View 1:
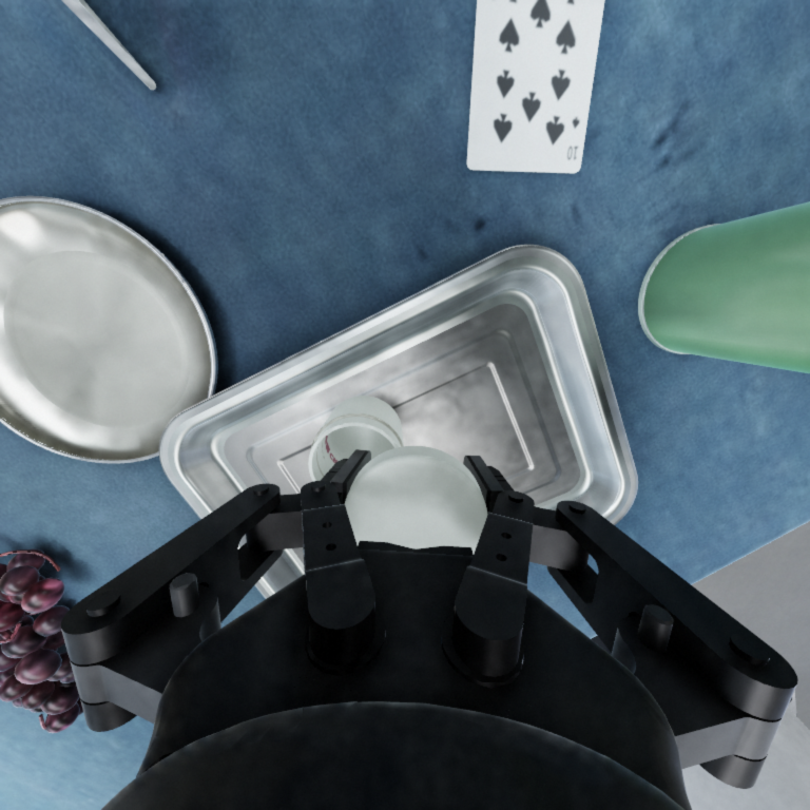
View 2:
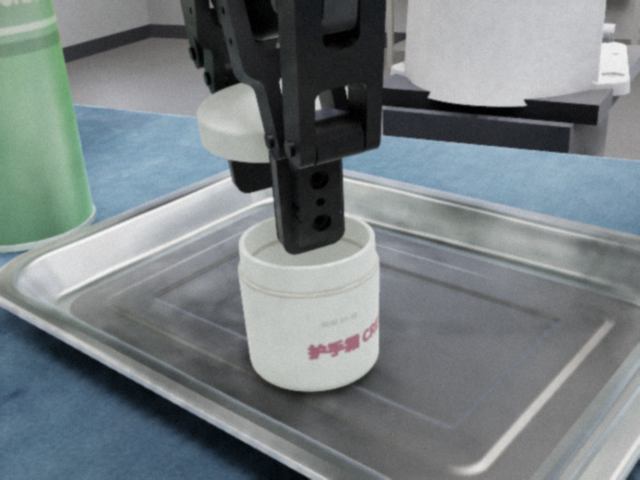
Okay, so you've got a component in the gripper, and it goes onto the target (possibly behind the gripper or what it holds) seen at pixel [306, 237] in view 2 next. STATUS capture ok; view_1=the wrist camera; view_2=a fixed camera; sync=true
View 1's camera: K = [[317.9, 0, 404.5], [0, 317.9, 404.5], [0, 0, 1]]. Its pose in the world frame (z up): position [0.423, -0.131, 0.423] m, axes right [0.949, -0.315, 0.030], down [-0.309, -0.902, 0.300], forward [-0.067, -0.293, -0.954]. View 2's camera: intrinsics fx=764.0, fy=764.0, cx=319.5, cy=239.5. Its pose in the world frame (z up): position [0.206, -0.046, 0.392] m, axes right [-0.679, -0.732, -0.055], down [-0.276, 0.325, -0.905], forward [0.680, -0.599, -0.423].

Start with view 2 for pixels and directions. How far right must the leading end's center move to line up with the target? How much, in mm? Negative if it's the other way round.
6.9
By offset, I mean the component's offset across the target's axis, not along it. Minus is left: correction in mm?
6.9 mm
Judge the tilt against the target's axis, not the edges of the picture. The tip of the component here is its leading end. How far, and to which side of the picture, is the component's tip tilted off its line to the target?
2.0° to the right
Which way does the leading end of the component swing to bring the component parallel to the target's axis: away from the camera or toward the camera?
toward
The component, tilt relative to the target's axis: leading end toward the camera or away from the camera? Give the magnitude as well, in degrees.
away, 5.7 degrees
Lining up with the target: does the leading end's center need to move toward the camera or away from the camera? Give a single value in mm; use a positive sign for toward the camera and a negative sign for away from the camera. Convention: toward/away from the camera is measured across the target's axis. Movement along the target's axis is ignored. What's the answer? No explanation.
25.7
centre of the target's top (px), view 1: [356, 466]
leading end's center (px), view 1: [415, 508]
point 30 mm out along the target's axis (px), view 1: [347, 504]
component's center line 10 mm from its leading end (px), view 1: [414, 524]
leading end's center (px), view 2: [277, 129]
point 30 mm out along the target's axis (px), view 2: [300, 151]
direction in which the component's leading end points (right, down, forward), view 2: [0.08, 0.85, 0.51]
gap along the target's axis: 29.8 mm
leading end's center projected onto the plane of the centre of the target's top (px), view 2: [284, 209]
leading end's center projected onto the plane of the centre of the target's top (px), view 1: [411, 471]
